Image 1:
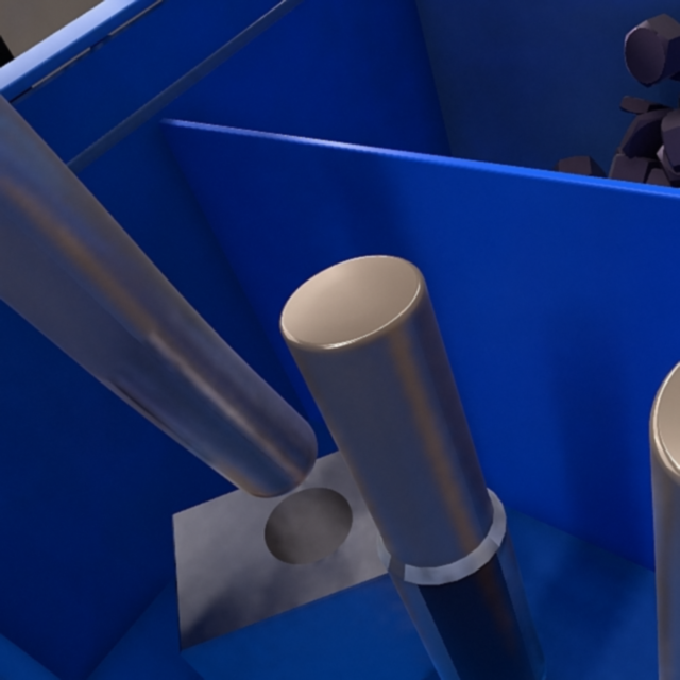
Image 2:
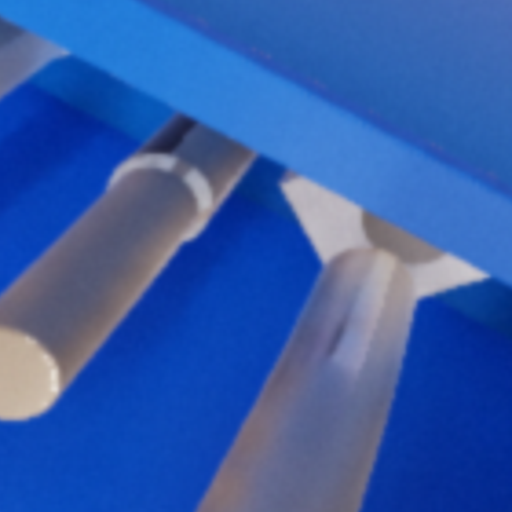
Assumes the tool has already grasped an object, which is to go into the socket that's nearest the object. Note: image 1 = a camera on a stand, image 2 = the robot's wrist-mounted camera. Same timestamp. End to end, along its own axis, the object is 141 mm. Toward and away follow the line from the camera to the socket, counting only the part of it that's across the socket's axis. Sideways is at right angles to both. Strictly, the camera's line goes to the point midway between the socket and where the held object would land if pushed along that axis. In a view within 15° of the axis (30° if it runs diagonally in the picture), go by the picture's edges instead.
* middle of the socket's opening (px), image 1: (307, 524)
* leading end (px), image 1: (279, 460)
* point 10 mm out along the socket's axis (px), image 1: (292, 498)
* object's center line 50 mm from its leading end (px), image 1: (121, 312)
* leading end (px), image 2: (368, 287)
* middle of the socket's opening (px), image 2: (409, 225)
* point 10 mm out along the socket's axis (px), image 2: (397, 250)
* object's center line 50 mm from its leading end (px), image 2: (310, 433)
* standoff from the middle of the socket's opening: 24.0 mm
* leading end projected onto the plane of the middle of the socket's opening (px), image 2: (397, 223)
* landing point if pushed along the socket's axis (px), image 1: (317, 525)
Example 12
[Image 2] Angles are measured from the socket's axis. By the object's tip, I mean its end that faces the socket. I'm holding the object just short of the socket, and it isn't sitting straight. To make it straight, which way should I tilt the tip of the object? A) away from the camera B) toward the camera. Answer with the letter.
B
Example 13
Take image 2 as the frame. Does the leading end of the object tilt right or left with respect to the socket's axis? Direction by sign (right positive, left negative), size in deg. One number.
-1.5
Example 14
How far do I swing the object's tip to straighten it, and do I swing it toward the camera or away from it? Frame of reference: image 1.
4.0°, toward the camera
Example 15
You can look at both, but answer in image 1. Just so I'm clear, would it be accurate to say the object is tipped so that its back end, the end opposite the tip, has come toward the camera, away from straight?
Yes
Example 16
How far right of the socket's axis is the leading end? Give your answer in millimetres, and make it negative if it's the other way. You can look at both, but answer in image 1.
1.7
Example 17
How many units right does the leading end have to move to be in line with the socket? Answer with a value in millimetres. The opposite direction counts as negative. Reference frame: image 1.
-1.7
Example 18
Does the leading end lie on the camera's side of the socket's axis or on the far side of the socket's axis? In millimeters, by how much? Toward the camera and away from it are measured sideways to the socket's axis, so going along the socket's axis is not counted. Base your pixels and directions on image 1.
camera's side, 1.7 mm
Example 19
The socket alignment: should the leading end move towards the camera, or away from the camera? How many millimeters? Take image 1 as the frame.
away, 1.7 mm
